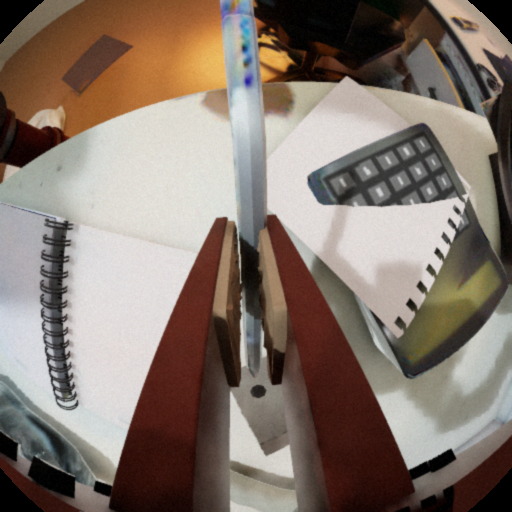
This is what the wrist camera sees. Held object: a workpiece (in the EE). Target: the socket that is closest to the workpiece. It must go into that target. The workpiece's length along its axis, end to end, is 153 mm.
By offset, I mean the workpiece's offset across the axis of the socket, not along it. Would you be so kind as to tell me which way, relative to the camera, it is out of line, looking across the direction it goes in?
Away from the camera

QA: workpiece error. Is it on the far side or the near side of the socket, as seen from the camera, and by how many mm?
Far side, 3 mm

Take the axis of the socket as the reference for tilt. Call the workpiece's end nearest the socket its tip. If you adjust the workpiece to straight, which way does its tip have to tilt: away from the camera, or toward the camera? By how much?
Toward the camera, 10 degrees

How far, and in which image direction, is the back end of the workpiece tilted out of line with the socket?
5° to the right

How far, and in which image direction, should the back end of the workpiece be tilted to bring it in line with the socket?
5° to the left
